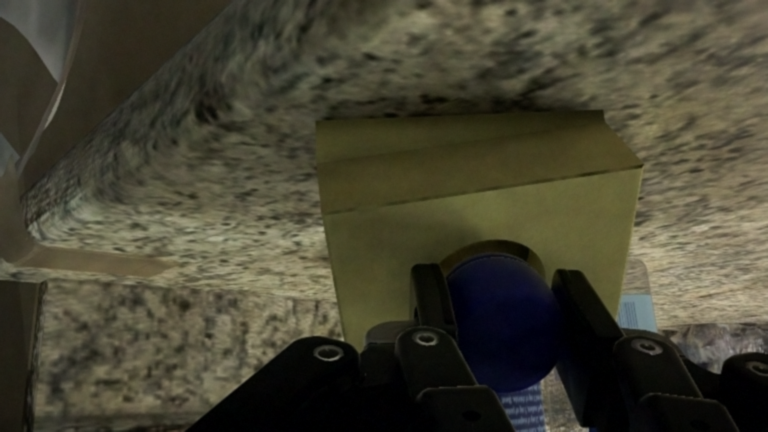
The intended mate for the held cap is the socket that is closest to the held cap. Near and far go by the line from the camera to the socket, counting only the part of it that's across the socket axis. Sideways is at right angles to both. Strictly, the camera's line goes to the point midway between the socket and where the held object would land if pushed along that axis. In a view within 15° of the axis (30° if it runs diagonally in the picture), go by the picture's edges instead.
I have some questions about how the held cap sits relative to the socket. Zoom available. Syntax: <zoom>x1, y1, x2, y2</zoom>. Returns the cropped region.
<zoom>370, 220, 580, 430</zoom>
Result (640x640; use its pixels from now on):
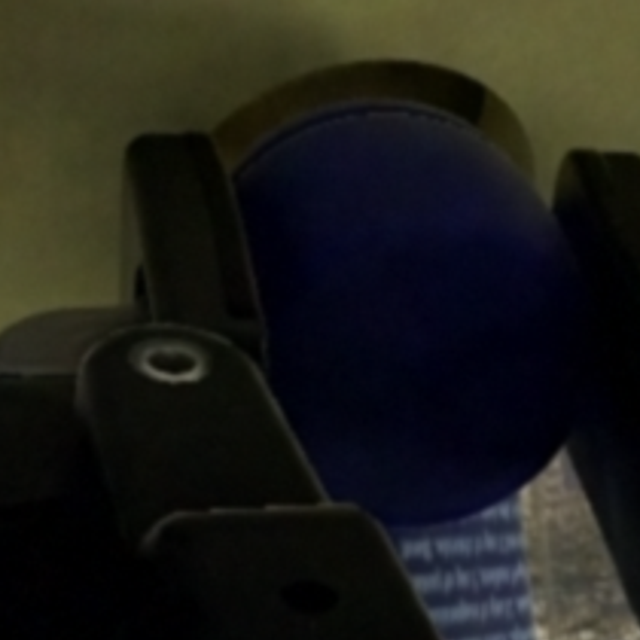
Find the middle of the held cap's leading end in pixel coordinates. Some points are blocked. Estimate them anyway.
[362, 248]
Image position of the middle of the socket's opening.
[349, 212]
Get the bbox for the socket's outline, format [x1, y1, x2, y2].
[161, 60, 533, 348]
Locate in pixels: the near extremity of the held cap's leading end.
[305, 104]
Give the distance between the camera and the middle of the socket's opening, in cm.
18.0 cm
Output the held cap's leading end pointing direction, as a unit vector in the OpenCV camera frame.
[-0.02, -0.31, 0.95]
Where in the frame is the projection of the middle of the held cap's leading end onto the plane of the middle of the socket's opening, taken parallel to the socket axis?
[348, 210]
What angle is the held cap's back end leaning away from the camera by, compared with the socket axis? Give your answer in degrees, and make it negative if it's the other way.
-18
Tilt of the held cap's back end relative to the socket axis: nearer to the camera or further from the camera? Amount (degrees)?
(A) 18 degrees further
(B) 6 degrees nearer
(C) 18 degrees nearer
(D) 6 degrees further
C
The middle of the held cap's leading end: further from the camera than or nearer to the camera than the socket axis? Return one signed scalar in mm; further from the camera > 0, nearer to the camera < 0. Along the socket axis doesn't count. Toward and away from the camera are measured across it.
-0.2
